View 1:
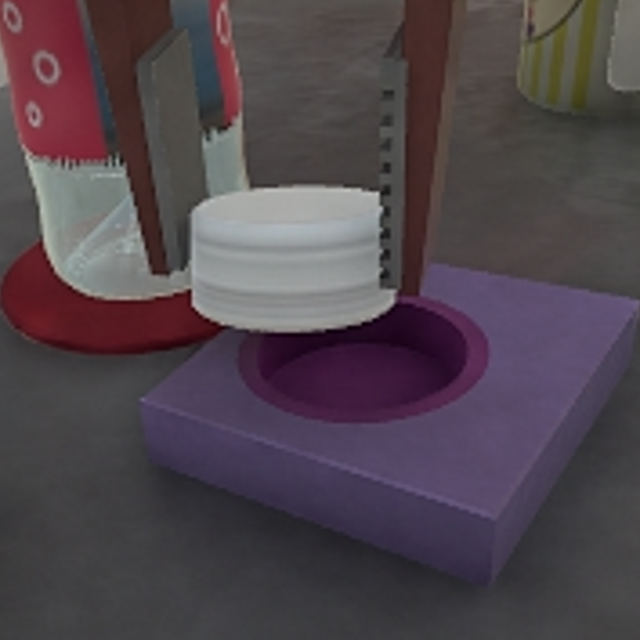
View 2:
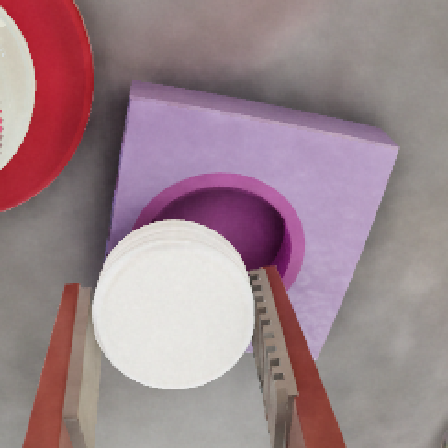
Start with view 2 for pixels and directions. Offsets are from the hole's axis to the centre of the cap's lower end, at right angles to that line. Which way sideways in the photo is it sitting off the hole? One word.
left

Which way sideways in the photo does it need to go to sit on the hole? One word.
right

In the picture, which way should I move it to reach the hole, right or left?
right

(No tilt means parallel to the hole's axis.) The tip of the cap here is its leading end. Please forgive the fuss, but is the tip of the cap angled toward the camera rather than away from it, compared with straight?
No

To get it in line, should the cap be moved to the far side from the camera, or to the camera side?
To the camera side, 2.7 mm.

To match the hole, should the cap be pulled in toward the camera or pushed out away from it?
Pulled in

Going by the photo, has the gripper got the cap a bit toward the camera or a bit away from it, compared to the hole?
A bit away from the camera, 2.7 mm.
